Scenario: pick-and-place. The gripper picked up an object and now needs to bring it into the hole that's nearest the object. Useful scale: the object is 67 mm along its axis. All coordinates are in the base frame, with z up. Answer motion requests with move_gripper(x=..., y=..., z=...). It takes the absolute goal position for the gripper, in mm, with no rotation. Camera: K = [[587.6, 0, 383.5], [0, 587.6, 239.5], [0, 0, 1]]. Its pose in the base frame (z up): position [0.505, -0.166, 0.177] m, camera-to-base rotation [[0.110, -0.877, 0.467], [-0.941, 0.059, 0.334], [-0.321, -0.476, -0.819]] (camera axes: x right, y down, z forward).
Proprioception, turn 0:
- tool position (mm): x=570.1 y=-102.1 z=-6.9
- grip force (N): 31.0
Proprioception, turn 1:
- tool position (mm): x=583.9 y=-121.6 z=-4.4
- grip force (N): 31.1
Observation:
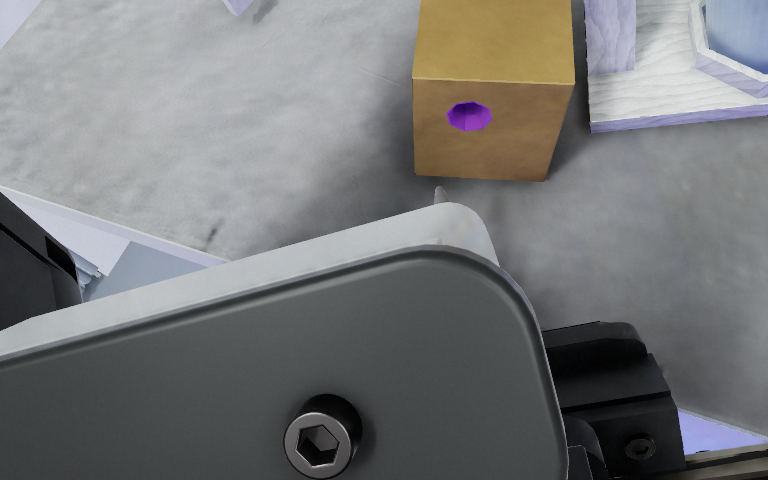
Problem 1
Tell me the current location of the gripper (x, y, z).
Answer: x=583.9 y=-121.6 z=-4.4
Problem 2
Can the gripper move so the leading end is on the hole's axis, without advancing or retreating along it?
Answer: move_gripper(x=583.9, y=-133.4, z=2.2)
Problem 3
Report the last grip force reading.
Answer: 31.1 N
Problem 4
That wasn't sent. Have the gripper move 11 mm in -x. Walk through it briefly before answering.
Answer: Now at x=583.9 y=-121.6 z=-4.4
Move by x=-11.0 y=0.0 z=0.0
x: 583.9 - 11.0 = 572.9
y: -121.6 + 0.0 = -121.6
z: -4.4 + 0.0 = -4.4
Answer: move_gripper(x=572.9, y=-121.6, z=-4.4)
